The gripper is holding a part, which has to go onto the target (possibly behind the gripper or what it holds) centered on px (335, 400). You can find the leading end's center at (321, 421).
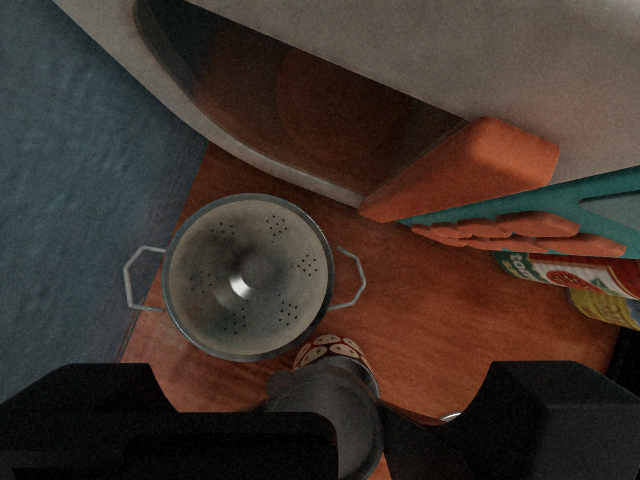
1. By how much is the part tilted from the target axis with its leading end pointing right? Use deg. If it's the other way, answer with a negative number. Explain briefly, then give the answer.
Leading end at (321, 421)
10 mm back along its center line: (321, 438)
If it were straight, that would be at (322, 438)
The difference has a component of 1.4 px left
At about 1.93 px/mm, that's 1.4 / 1.93 = 0.7 mm
Its back end leans asin(0.7 / 10) = 4° that way, so its leading end points right
Answer: 4
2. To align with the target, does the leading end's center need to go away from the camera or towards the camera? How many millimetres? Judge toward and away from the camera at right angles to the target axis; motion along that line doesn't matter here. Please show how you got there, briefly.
Leading end at (321, 421), target at (335, 400)
Gap along the axis ≈ 22.4 mm
Pushed straight on, it lands at (319, 392)
Its miss has a component of 11.1 px towards the camera
Scale that way ≈ 1.46 px/mm
Offset = 11.1 / 1.46 = 7.6 mm
Answer: 7.6 mm away
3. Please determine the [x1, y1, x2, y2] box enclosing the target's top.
[288, 355, 380, 446]
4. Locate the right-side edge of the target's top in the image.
(380, 393)
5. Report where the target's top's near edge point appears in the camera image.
(329, 354)
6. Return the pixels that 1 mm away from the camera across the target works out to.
1.5
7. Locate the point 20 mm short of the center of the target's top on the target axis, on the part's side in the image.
(339, 427)
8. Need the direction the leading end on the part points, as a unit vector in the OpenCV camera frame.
[0.02, -0.02, 1.00]
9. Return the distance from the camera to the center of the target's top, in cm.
17.8 cm
